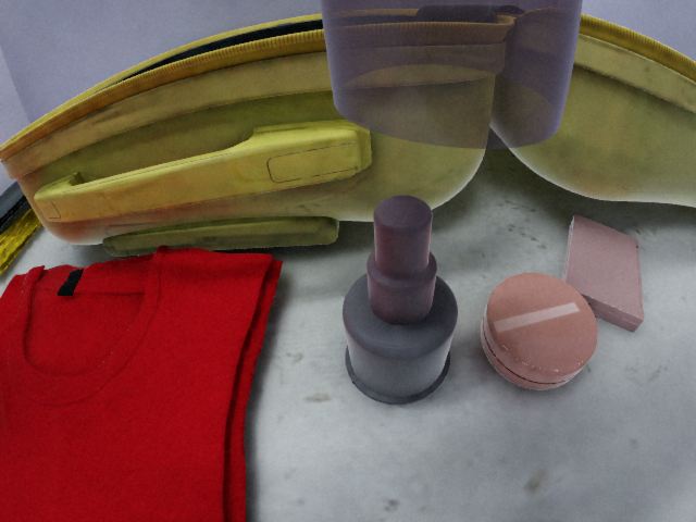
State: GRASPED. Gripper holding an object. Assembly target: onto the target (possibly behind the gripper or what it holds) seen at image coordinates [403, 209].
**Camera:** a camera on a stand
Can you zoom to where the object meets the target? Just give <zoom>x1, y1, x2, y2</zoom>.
<zoom>300, 0, 610, 310</zoom>
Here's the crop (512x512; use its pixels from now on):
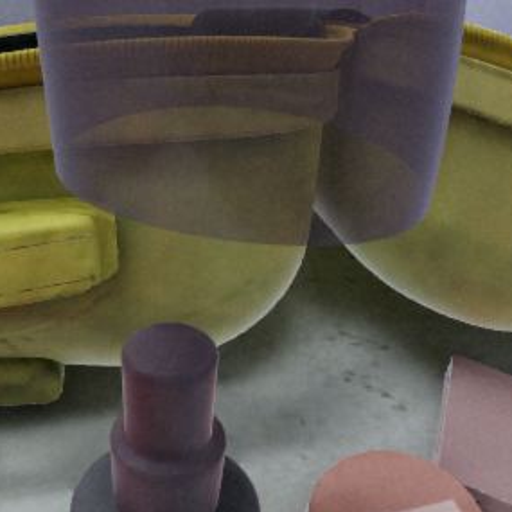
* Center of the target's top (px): (170, 345)
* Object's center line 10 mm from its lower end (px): (247, 83)
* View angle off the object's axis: 70 deg
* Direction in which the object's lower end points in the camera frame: [0.10, 0.65, 0.75]
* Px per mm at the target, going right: 6.2
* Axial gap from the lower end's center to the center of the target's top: 3.12 cm
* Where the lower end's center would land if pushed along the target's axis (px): (232, 342)

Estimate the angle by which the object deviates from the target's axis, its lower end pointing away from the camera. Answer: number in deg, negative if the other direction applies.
4

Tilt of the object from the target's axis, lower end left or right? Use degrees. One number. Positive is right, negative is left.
-1
